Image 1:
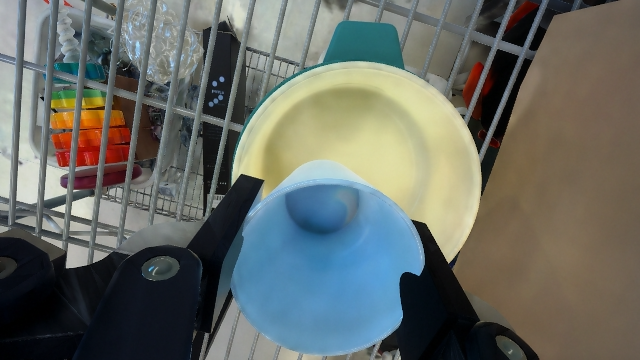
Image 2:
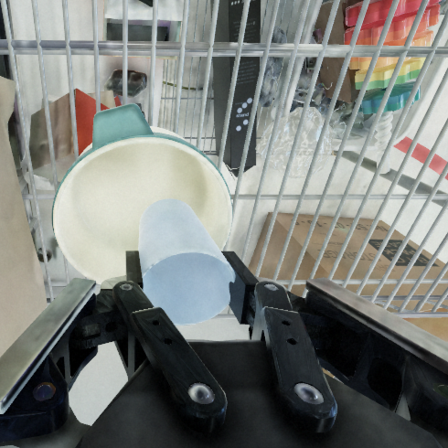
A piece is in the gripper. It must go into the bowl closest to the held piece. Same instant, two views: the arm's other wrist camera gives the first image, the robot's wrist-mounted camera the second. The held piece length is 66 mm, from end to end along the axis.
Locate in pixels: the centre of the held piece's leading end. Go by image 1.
[322, 198]
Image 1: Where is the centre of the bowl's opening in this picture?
[356, 195]
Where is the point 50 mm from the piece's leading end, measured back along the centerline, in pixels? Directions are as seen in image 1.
[325, 245]
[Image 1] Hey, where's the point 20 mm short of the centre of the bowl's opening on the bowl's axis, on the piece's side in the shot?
[363, 209]
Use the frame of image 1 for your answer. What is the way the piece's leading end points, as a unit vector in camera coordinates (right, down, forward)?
[-0.01, -0.22, 0.97]
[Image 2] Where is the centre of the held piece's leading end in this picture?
[167, 222]
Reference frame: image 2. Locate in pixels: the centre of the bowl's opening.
[143, 228]
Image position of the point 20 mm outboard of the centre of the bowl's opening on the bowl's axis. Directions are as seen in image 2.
[145, 244]
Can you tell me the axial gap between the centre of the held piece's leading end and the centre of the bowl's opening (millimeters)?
2.1 mm
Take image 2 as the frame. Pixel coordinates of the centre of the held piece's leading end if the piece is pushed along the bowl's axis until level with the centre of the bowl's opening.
[166, 221]
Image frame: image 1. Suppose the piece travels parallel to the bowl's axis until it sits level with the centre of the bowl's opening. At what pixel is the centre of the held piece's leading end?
[322, 196]
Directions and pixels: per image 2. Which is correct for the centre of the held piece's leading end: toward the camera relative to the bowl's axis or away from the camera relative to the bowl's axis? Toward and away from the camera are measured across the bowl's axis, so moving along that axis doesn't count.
Toward
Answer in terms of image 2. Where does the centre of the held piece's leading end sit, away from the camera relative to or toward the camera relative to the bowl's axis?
Toward
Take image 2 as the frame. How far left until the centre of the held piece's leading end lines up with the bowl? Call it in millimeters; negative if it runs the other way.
17.2
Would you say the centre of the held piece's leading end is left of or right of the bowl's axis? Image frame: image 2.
Right
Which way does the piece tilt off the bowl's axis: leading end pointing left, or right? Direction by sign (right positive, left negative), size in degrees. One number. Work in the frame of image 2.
0
